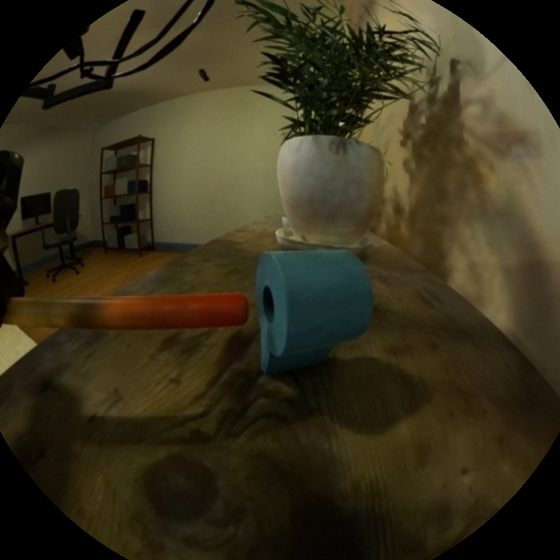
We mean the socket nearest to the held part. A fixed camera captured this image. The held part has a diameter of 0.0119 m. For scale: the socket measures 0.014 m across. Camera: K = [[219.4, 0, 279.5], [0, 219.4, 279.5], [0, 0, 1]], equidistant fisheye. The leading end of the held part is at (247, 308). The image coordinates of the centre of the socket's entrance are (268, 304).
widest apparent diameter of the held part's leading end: 30 px
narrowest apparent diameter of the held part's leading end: 6 px
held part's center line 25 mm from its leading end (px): (178, 312)
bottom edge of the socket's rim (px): (270, 324)
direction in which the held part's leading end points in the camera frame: [0.94, -0.03, 0.34]
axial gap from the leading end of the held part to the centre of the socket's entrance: 7.1 mm
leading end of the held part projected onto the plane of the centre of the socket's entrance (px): (266, 306)
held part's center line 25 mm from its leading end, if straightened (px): (178, 315)
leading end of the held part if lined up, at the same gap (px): (248, 306)
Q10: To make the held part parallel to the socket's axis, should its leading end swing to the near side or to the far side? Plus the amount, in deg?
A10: 1 degree to the near side
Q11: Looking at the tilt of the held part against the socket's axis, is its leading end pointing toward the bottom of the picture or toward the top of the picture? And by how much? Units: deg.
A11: 2 degrees down
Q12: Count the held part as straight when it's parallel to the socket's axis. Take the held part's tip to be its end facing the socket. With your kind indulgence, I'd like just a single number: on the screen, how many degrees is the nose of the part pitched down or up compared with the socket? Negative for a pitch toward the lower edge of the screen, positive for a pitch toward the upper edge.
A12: -2°
